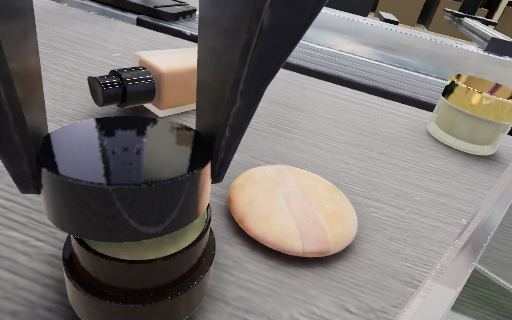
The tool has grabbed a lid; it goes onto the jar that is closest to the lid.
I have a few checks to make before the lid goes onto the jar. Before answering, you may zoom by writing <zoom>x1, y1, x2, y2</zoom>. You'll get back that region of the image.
<zoom>0, 40, 280, 320</zoom>
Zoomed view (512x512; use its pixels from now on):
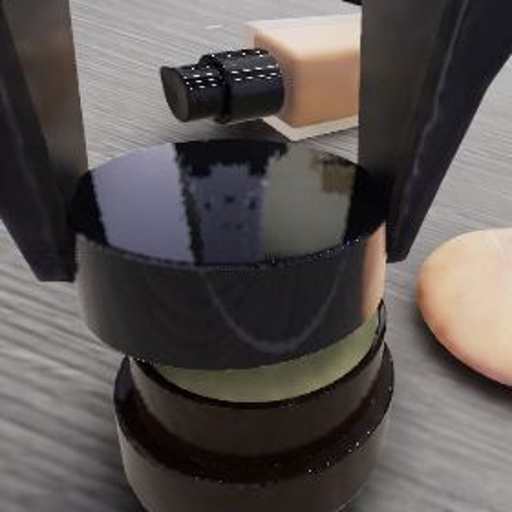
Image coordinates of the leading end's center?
[242, 279]
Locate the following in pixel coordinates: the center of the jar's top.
[264, 310]
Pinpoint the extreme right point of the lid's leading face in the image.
[381, 274]
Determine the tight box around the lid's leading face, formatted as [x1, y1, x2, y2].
[79, 216, 383, 371]
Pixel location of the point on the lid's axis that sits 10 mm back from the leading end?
[241, 223]
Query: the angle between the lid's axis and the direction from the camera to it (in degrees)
58.2
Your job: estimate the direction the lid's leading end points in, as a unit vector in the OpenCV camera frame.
[-0.14, 0.89, 0.43]
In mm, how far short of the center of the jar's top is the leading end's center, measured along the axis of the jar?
5 mm
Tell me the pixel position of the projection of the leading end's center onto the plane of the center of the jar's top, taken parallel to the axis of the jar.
[242, 300]
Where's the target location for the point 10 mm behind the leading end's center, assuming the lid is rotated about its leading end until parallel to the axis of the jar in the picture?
[242, 227]
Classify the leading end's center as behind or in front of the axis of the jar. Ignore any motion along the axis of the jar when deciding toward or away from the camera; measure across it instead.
Behind
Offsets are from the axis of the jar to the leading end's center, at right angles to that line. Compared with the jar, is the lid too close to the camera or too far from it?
Too far
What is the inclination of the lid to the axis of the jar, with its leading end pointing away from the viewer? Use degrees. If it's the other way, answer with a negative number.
-7.4
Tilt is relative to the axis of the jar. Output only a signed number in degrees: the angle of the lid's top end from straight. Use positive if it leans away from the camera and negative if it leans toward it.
7.4
